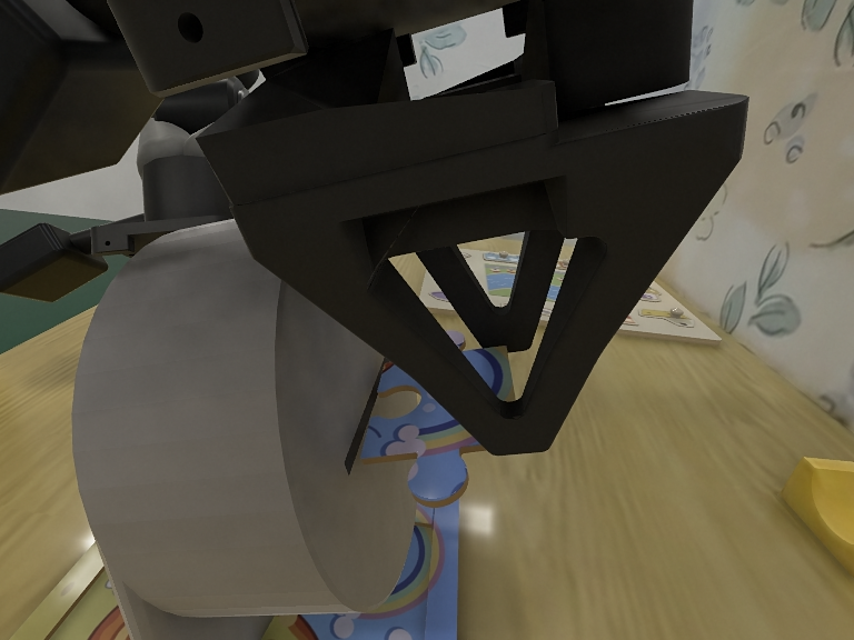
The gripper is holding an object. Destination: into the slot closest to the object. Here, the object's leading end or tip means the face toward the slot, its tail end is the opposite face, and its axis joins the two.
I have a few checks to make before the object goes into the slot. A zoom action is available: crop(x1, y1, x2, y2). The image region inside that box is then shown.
crop(190, 240, 590, 640)
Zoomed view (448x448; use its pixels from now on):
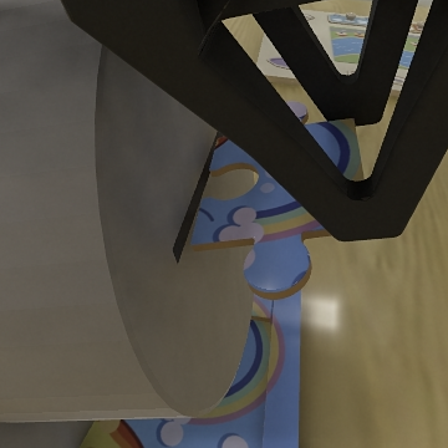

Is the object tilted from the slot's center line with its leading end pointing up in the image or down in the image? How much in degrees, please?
1 deg down

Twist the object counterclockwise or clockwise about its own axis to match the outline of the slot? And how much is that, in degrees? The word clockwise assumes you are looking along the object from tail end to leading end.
6 deg clockwise

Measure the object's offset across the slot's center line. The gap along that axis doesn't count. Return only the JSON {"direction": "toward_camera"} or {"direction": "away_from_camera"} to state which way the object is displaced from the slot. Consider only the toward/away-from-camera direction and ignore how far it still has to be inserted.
{"direction": "toward_camera"}

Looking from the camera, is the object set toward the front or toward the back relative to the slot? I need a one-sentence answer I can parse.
It is set toward the front.
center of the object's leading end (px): (206, 187)
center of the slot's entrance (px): (208, 165)
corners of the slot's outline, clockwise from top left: (227, 104), (230, 114), (177, 264), (172, 249)
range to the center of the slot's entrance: 14.5 cm
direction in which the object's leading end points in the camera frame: [-0.97, 0.17, 0.17]
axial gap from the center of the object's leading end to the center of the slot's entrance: 0.0022 m
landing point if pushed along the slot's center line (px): (198, 188)
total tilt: 1 deg
